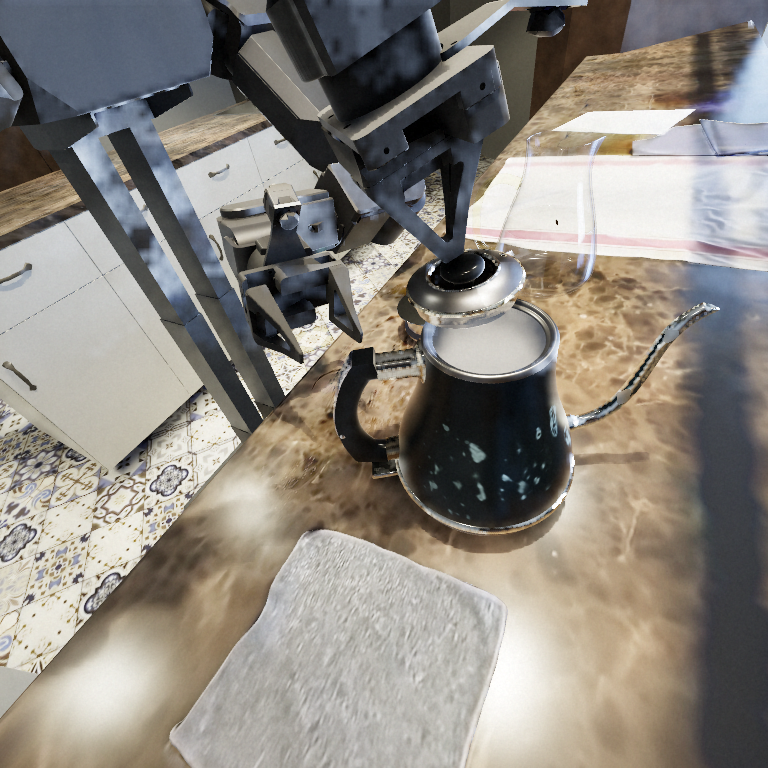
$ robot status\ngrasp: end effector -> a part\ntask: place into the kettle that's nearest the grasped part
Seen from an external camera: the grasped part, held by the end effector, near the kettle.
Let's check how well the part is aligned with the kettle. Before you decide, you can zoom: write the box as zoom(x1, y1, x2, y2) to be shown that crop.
zoom(320, 190, 600, 470)
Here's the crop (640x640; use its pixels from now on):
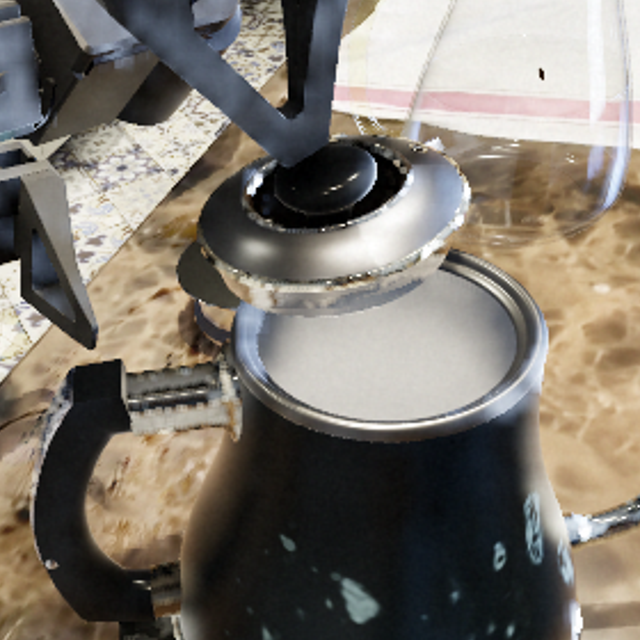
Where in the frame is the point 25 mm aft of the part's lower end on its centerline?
[323, 174]
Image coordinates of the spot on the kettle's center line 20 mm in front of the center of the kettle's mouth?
[386, 266]
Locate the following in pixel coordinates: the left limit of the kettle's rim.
[241, 322]
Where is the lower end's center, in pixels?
[332, 246]
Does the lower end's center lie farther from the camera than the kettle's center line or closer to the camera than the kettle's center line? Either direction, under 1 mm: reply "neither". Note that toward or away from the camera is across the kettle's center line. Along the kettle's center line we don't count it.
Farther
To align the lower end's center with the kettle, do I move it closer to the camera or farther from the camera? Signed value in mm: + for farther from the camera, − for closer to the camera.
-21.2
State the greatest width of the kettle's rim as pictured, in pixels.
293 px
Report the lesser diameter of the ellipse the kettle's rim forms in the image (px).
177 px
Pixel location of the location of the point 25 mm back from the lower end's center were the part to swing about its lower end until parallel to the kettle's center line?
[332, 172]
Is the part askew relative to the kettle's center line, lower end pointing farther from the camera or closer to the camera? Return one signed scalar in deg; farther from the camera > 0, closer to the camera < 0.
1
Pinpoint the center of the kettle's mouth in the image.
[383, 322]
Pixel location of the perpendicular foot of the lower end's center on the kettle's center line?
[385, 287]
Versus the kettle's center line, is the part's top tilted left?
Yes
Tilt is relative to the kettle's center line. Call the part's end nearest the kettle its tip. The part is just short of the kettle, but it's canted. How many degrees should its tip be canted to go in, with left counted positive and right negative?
+6°
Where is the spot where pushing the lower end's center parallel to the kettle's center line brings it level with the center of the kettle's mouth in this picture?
[331, 280]
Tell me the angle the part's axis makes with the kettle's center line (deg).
6°
